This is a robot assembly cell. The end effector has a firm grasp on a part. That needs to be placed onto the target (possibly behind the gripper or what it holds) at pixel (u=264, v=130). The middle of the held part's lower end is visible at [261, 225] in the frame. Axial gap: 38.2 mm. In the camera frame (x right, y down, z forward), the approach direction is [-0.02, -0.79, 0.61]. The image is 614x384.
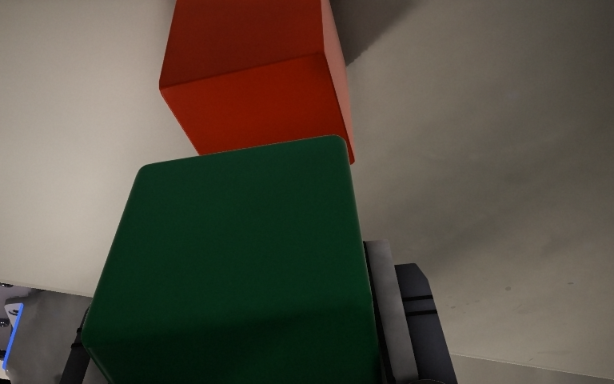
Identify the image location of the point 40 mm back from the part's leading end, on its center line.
[257, 356]

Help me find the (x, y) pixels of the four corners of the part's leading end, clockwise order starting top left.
[137, 161], [343, 129], [363, 277], [197, 300]

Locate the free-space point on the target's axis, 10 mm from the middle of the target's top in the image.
[263, 154]

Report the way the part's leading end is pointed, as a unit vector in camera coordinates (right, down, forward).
[-0.04, -0.62, 0.78]

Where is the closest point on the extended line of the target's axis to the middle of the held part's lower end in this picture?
[261, 233]

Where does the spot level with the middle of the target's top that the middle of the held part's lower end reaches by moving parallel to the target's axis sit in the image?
[265, 121]

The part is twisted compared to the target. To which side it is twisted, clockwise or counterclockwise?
Clockwise

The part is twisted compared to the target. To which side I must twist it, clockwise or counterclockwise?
Counterclockwise

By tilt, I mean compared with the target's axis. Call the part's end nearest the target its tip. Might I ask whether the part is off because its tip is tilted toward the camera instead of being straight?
No

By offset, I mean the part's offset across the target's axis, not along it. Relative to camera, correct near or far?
Far

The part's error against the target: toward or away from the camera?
Toward

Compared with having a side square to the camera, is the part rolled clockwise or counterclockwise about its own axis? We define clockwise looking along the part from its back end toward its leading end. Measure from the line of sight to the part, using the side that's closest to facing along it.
Counterclockwise
